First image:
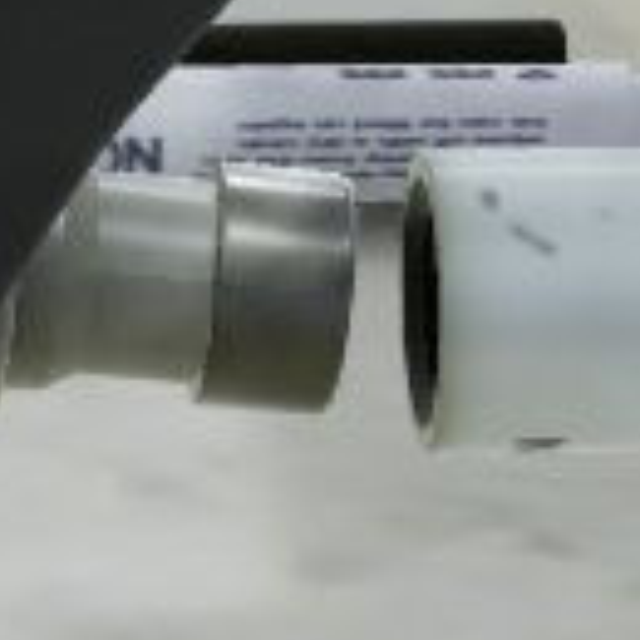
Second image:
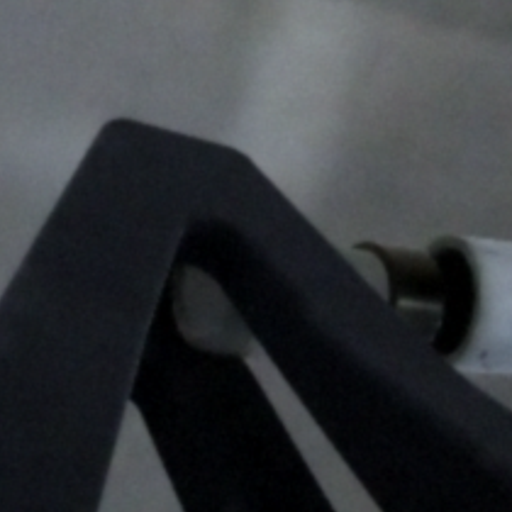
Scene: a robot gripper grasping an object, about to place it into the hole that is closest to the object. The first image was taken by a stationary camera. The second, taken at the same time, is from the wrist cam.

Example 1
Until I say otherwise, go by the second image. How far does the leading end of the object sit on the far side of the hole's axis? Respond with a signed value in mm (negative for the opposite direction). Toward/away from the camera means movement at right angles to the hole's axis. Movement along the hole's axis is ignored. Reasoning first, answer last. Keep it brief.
The second image: leading end at (410, 301), hole at (441, 301)
The first image: leading end at (336, 297), hole at (420, 303)
Let g be the gap along the axis, d the offset away from the second image's camera, and s the offset downward in the second image
s ≈ 0.4 mm
In the second image it looks 3.2 mm out along the axis: 0.84 g + 0.54 d = 3.2
In the first image it looks -0.4 mm across the axis (down is positive): 1.0 d + 0.06 s = -0.4
Solving: g = 4.1 mm, d = -0.4 mm
So: -0.4

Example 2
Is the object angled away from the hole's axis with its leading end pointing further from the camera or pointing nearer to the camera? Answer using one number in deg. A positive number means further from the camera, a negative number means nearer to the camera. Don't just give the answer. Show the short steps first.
Leading end at (410, 301)
20 mm back along its center line: (243, 285)
If it were straight, that would be at (232, 280)
The difference has a component of 9.7 px nearer to the camera
At about 4.17 px/mm, that's 9.7 / 4.17 = 2.3 mm
Its tail end leans asin(2.3 / 20) = 7° that way, so its leading end points further from the camera
So: 7

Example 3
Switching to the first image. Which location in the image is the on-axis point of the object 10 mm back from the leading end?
(124, 276)

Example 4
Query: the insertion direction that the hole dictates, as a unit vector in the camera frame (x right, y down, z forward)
[0.98, -0.03, 0.21]

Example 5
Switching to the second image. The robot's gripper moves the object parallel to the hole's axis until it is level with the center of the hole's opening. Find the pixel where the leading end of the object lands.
(442, 305)

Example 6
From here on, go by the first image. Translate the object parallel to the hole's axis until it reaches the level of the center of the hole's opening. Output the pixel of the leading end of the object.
(421, 295)

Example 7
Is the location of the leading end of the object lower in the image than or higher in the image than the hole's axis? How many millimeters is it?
0.4 mm higher

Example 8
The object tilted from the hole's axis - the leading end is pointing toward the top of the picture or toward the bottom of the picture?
Down

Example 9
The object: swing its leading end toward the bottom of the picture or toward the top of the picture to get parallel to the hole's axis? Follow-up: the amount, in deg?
7 degrees up
